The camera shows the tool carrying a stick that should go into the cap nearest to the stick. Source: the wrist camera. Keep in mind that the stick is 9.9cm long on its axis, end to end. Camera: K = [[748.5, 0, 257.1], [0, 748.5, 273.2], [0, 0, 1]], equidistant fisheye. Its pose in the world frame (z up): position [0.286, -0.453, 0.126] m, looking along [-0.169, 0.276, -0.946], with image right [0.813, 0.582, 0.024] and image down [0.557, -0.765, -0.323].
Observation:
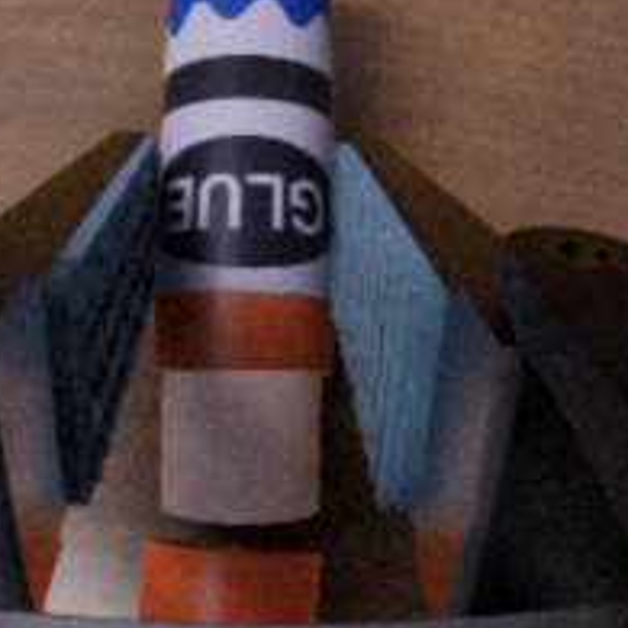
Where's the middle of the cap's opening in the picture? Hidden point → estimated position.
[233, 548]
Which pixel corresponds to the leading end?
[239, 508]
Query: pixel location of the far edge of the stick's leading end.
[239, 495]
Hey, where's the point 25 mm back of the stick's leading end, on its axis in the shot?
[242, 338]
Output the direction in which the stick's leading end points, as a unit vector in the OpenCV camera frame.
[-0.02, 0.99, -0.13]
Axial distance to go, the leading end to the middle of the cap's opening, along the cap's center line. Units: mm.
6.0 mm
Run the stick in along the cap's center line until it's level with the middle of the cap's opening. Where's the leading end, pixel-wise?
[235, 549]
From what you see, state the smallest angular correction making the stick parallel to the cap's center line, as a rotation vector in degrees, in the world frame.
[-10, -6, -4]
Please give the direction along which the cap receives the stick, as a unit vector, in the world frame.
[0.51, -0.86, 0.00]
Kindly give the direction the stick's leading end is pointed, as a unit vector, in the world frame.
[0.56, -0.81, -0.20]
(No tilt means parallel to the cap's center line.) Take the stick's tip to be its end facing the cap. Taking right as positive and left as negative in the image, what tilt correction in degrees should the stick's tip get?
-4°
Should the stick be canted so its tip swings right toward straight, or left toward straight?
Left
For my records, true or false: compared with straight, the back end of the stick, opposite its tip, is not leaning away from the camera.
True
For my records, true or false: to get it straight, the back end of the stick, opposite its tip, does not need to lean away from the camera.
False
